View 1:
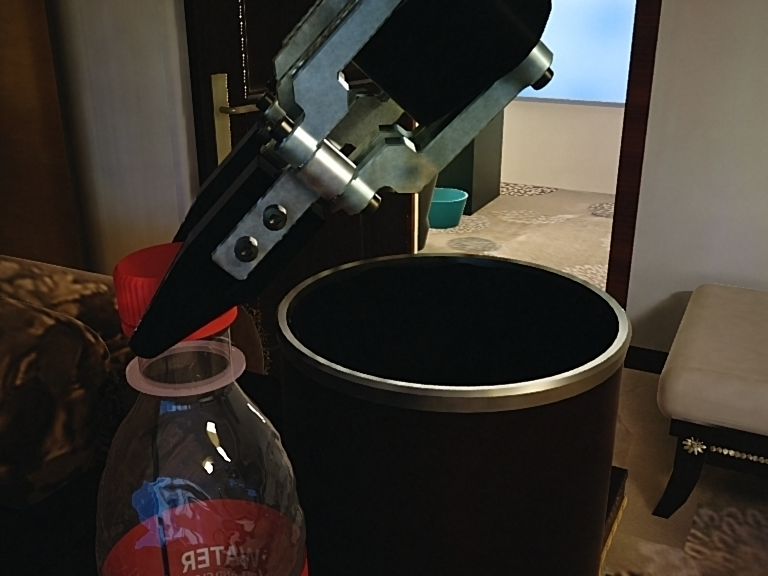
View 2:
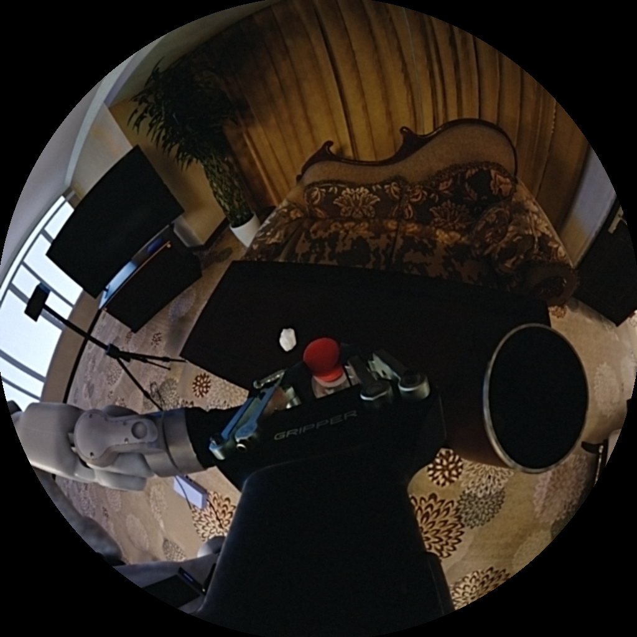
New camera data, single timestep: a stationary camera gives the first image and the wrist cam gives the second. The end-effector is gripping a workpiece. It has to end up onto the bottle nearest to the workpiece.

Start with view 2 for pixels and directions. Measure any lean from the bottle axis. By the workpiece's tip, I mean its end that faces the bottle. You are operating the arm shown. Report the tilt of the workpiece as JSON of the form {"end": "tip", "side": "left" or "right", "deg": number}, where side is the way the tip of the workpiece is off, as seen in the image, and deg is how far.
{"end": "tip", "side": "right", "deg": 2}
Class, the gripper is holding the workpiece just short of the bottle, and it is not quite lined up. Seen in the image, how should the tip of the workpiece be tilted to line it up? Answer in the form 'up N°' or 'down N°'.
up 3°
